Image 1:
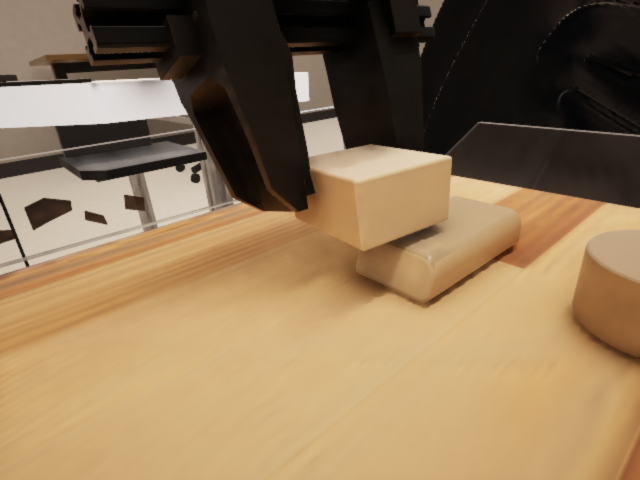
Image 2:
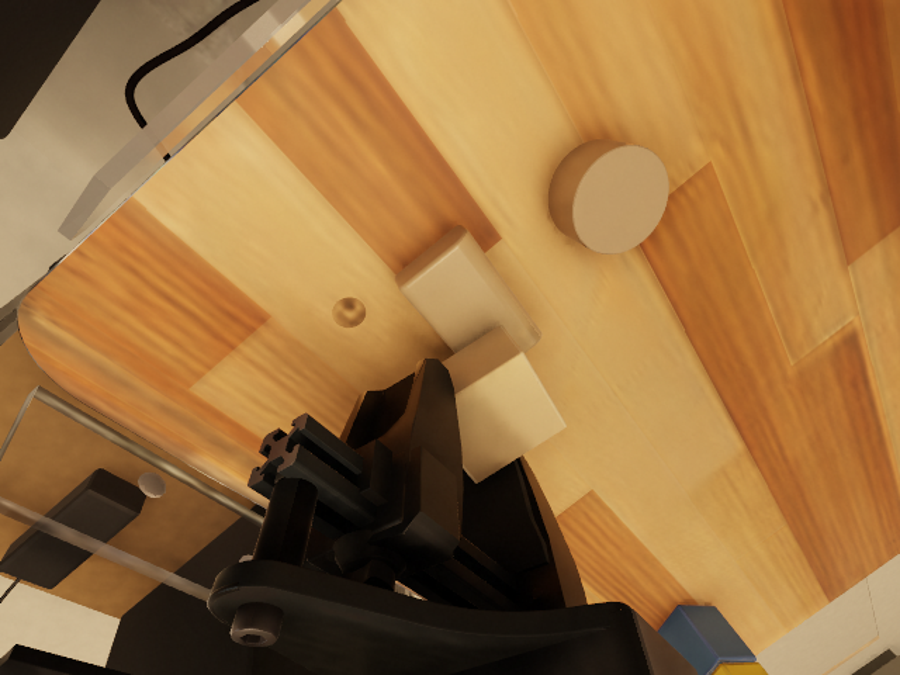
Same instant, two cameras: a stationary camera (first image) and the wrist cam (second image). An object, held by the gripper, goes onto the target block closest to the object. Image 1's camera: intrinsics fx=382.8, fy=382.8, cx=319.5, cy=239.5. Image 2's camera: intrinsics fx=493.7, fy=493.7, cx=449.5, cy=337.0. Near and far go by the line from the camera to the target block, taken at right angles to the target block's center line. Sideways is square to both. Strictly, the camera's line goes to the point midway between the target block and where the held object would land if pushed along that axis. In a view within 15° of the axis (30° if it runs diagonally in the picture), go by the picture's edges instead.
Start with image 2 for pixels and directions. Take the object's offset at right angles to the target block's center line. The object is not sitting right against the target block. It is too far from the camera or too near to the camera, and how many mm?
Too far from the camera, by 18 mm.

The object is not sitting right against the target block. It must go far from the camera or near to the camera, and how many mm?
Near to the camera, by 18 mm.

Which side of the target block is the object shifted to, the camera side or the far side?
The far side, 18 mm.

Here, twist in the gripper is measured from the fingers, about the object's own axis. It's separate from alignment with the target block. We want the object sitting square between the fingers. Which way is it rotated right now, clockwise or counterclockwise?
Right now it's rotated clockwise, by 6°.

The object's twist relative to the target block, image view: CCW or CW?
CW

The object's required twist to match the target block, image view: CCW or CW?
CCW

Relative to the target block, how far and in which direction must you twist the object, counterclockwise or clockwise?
Twist it 6° counterclockwise.

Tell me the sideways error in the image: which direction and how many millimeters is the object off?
Left, 10 mm

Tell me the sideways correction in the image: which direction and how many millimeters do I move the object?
Right, 10 mm

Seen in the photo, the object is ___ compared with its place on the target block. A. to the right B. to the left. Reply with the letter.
B
